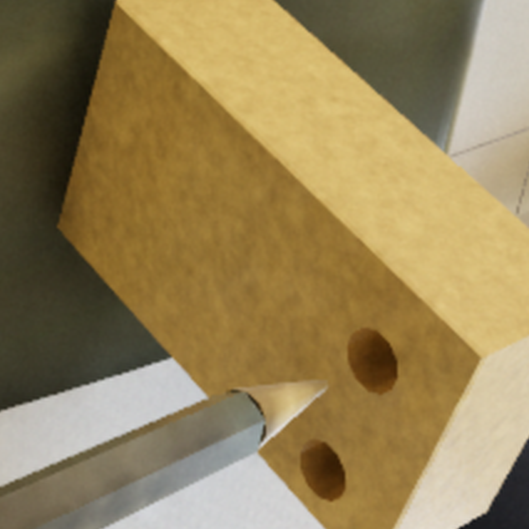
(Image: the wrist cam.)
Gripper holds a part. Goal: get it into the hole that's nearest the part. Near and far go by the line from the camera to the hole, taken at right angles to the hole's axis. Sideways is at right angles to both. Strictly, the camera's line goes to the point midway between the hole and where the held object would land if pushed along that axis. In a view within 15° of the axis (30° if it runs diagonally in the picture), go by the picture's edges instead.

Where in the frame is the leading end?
[325, 383]
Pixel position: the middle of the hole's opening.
[372, 361]
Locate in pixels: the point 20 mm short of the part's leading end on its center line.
[215, 434]
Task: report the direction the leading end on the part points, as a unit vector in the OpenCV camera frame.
[0.54, -0.14, 0.83]
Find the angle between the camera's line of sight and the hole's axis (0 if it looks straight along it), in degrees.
49
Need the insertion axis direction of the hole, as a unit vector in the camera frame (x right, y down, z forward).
[0.71, -0.24, 0.66]
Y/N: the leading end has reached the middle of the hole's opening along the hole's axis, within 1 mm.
no
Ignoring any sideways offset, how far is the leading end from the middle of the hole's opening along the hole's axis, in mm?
7.4 mm
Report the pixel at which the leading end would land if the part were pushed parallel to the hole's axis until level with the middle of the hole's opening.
[372, 362]
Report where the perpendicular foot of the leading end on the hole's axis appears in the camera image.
[325, 382]
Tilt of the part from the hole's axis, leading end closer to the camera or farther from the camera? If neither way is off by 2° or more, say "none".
farther
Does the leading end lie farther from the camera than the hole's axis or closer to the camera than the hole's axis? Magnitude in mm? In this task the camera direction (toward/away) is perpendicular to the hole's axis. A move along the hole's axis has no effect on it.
0.1 mm farther
